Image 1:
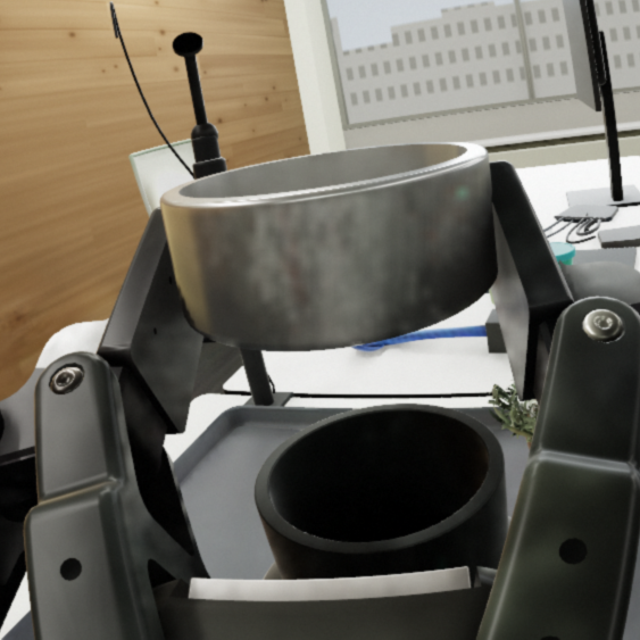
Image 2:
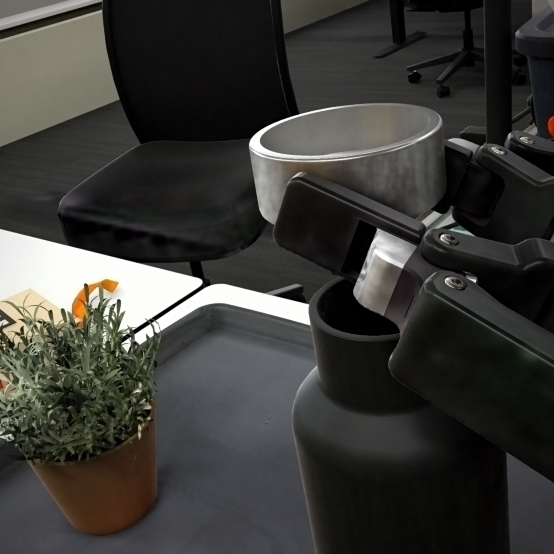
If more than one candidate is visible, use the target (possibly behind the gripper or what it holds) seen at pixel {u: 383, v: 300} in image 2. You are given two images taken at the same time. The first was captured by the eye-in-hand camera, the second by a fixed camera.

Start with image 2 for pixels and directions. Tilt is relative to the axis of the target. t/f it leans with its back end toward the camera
false
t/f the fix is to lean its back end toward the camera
true
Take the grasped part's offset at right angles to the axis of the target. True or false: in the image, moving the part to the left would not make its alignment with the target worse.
False
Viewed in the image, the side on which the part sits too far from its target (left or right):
Left
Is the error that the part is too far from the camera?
Yes
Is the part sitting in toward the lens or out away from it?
out
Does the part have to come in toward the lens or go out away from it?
in
